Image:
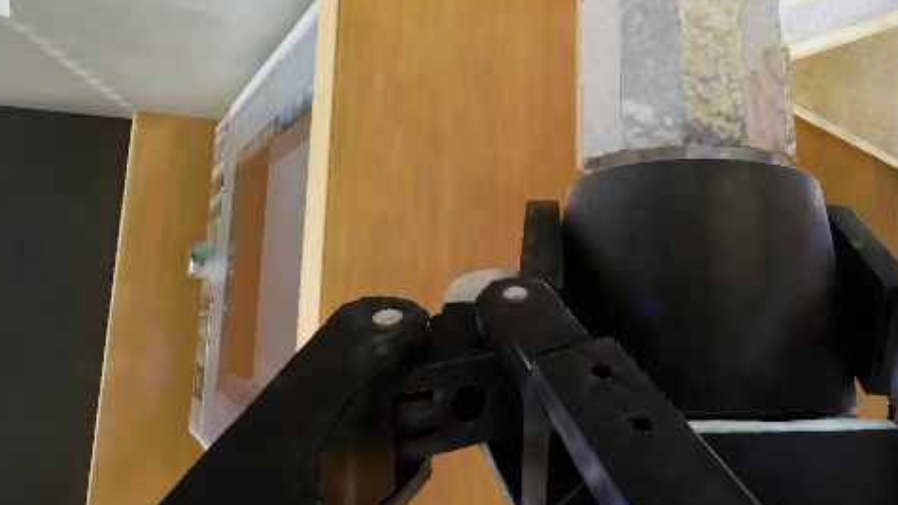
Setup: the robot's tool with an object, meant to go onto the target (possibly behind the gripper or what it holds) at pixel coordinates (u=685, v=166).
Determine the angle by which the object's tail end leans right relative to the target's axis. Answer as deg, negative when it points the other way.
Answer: 0
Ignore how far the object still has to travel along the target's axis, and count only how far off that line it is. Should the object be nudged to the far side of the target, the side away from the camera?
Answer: Yes
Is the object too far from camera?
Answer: No
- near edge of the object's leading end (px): x=690, y=157
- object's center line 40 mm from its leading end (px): x=698, y=394
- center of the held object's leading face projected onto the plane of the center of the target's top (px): x=690, y=151
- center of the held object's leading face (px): x=691, y=187
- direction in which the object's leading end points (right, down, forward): [-0.01, -0.96, 0.29]
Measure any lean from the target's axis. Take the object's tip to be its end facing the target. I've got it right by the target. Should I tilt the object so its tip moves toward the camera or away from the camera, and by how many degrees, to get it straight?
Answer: Tip toward the camera, 4°
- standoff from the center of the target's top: 7.6 mm
